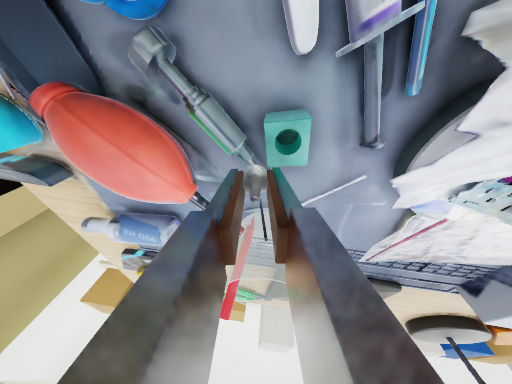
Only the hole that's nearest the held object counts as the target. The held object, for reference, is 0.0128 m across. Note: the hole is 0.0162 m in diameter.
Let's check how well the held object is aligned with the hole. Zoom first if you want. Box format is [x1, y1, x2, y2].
[180, 100, 330, 250]
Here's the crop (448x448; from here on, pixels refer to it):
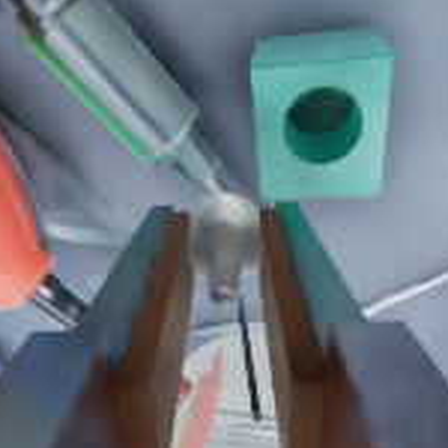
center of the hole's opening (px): (322, 127)
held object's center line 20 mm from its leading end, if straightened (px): (209, 294)

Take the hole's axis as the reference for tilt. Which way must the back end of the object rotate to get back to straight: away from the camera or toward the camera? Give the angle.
Toward the camera, 1.6°

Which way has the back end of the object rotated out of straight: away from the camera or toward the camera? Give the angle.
Away from the camera, 1.6°
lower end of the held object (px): (225, 223)
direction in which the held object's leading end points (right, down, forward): [0.02, -0.64, 0.77]
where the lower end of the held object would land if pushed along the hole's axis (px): (237, 170)

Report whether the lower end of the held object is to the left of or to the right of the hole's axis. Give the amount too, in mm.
17 mm left

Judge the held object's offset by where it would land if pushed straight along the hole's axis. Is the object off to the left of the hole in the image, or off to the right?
It's off to the left.

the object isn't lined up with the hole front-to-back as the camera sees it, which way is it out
back, away from the camera

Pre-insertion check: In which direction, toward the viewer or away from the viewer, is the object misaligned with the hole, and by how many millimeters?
Away from the viewer, 10 mm
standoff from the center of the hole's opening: 23 mm
